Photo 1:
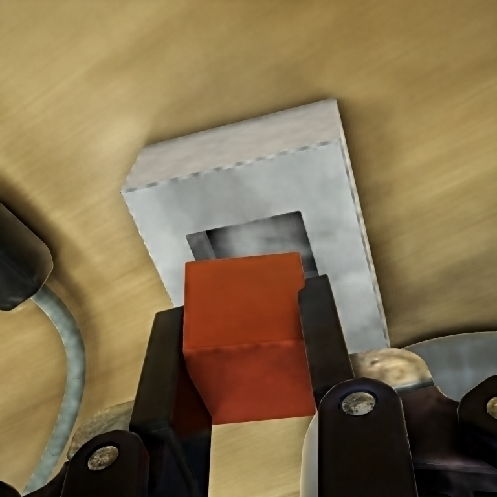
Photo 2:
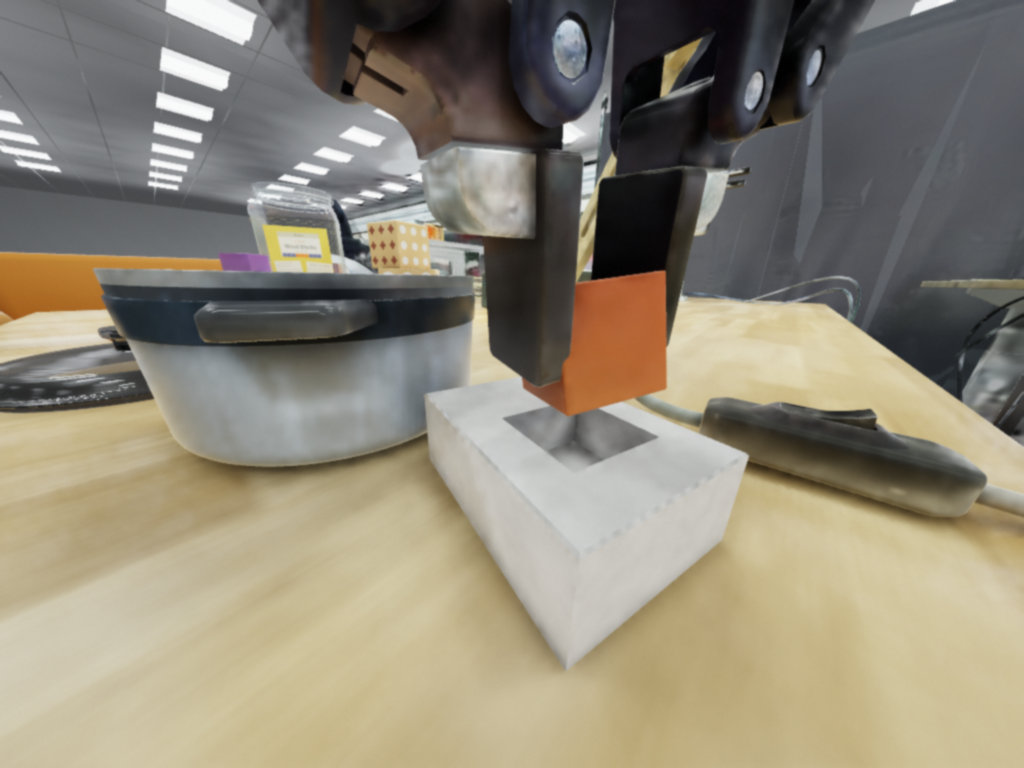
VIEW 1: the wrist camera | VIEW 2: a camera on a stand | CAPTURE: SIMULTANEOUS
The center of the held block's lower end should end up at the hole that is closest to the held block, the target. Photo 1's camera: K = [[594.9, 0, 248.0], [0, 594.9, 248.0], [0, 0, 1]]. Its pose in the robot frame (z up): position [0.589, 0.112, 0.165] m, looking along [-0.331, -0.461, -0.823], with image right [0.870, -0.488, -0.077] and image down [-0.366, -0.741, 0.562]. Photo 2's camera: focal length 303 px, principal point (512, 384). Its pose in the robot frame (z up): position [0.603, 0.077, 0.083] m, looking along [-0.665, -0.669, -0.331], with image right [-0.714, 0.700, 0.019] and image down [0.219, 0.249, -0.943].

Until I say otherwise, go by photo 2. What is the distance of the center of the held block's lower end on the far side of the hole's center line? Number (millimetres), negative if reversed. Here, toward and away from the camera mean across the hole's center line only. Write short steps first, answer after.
Photo 2: leading end at (587, 389), hole at (576, 427)
Photo 1: leading end at (246, 296), hole at (258, 270)
Let g be the gap along the axis, d the offset away from photo 2's camera, and s the offset to the right in photo 2
s ≈ 1.8 mm
In photo 2 it looks 9.6 mm out along the axis: 0.89 g + 0.45 d - 0.01 s = 9.6
In photo 1 it looks -2.1 mm across the axis (right is positive): -0.43 d - 0.9 s = -2.1
Solving: g = 10.2 mm, d = 1.1 mm
Final answer: +1.1

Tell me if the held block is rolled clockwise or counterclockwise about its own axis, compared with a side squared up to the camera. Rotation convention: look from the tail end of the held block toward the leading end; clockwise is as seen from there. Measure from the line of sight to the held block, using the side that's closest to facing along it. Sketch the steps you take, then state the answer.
Across its leading end, its midline runs from (541, 401) to (629, 378)
Square to the camera, that would run from (537, 393) to (641, 385)
So it's rolled about 31° counterclockwise
Final answer: counterclockwise

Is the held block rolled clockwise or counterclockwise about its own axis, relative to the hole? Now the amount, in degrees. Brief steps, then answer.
Across its leading end, its midline runs from (541, 401) to (629, 378)
Matched to the hole, that would run from (547, 404) to (621, 377)
So it's rolled about 13° clockwise
Final answer: 13° clockwise

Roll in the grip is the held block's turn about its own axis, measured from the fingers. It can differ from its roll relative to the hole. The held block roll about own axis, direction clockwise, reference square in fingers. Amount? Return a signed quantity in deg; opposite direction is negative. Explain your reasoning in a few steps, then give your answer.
Across its leading end, its midline runs from (541, 401) to (629, 378)
Square in the fingers, that would run from (546, 403) to (623, 377)
So it's rolled about 11° clockwise
Final answer: +11

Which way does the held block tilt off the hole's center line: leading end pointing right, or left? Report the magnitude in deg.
10° right

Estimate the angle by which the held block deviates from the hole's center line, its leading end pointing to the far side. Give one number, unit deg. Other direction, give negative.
-1

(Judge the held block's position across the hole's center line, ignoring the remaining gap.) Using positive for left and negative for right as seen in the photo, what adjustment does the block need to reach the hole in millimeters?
+1.8 mm

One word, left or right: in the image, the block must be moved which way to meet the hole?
left

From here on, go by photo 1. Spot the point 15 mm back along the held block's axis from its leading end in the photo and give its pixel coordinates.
(250, 346)

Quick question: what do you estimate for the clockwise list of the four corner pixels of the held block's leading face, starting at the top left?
(184, 261), (299, 250), (300, 327), (198, 337)

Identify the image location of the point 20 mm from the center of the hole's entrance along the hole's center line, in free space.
(252, 324)

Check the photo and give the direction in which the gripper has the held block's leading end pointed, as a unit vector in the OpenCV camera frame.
[-0.06, -0.65, 0.76]

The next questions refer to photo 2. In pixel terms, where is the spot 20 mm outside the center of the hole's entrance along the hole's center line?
(583, 351)

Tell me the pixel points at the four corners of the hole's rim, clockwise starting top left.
(501, 418), (578, 398), (659, 437), (573, 472)

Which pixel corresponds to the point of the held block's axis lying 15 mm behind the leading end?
(582, 329)

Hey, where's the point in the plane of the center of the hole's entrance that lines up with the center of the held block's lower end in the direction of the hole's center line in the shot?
(583, 425)

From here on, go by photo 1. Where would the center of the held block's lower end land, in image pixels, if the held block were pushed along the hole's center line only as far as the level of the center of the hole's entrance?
(249, 270)

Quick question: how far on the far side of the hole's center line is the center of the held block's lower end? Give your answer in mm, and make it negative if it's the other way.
+0.4
